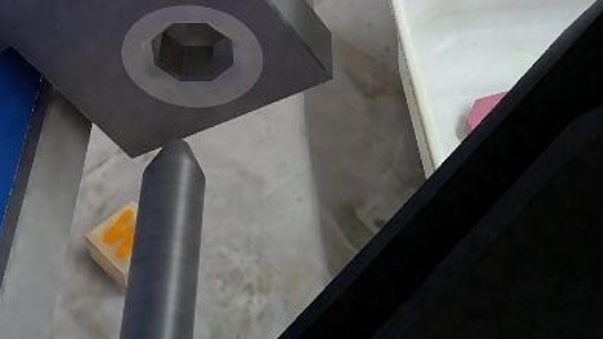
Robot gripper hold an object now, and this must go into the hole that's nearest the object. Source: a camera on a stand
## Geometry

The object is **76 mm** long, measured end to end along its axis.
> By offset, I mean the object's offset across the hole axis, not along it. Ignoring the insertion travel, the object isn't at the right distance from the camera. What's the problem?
It's too far from the camera.
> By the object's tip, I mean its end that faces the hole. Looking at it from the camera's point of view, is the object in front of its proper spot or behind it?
behind
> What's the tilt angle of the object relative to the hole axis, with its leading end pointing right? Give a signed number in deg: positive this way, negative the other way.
-0.3
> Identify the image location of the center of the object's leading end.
[177, 145]
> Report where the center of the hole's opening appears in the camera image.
[191, 58]
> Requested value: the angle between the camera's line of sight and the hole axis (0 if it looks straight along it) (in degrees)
44.4°
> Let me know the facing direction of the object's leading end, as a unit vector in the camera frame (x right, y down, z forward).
[0.11, -0.67, 0.74]
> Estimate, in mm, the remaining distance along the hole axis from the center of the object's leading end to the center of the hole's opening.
6 mm
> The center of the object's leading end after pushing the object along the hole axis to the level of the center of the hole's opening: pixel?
[182, 105]
